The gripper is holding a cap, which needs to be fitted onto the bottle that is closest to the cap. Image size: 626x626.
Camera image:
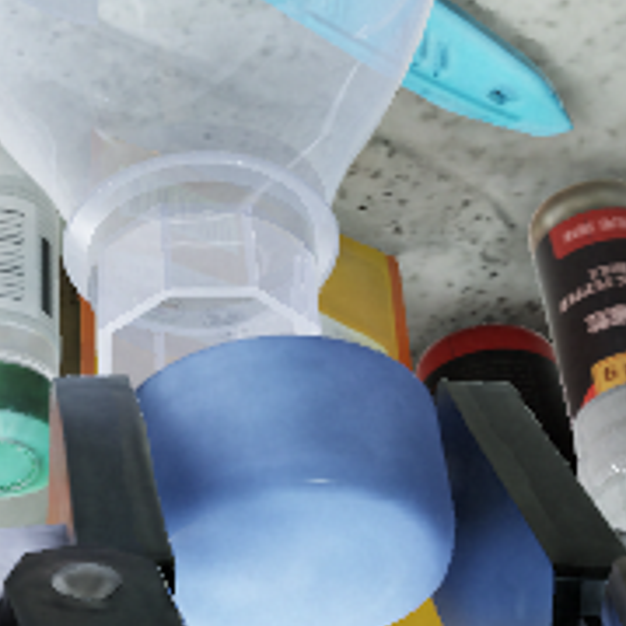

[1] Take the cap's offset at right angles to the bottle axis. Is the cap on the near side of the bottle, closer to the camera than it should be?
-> Yes

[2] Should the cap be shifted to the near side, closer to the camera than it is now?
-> No

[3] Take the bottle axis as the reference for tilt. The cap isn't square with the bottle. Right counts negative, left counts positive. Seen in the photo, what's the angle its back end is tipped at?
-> -1.8°

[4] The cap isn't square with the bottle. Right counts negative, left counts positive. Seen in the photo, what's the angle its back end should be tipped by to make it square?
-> 1.8°

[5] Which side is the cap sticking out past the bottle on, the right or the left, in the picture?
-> right

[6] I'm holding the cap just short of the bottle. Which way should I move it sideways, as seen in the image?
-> Left.

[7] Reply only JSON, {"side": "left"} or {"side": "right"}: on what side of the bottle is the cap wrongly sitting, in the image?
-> {"side": "right"}

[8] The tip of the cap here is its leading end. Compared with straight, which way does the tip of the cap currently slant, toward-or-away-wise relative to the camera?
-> Away from the camera
